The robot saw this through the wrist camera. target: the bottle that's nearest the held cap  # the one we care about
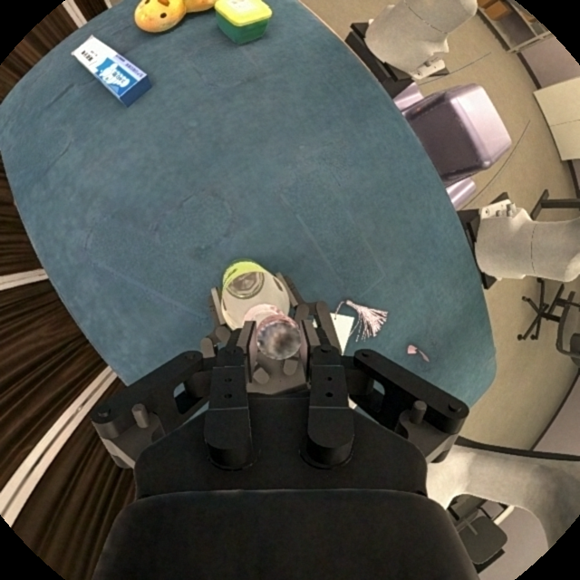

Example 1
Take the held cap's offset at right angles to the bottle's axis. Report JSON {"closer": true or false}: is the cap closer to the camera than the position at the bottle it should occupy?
{"closer": false}
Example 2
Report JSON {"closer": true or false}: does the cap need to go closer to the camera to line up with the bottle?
{"closer": true}
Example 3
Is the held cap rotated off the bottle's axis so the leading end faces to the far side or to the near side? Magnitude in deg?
3° to the near side
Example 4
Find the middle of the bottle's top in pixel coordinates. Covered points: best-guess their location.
(266, 328)
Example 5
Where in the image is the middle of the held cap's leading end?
(278, 334)
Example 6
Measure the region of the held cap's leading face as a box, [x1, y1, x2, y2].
[256, 314, 300, 354]
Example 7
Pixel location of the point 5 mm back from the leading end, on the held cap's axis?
(278, 338)
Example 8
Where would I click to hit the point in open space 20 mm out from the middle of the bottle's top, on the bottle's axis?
(269, 339)
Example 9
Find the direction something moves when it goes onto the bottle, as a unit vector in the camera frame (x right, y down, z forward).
[-0.19, -0.17, 0.97]
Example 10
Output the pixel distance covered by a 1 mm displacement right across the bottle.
1.5
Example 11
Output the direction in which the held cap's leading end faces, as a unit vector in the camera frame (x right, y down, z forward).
[-0.04, -0.27, 0.96]
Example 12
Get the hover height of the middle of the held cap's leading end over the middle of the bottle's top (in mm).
12.7
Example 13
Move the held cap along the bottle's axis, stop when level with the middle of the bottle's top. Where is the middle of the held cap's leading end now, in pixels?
(275, 328)
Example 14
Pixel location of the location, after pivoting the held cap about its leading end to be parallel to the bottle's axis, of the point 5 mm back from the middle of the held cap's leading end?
(279, 337)
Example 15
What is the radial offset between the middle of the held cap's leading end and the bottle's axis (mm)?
6.3
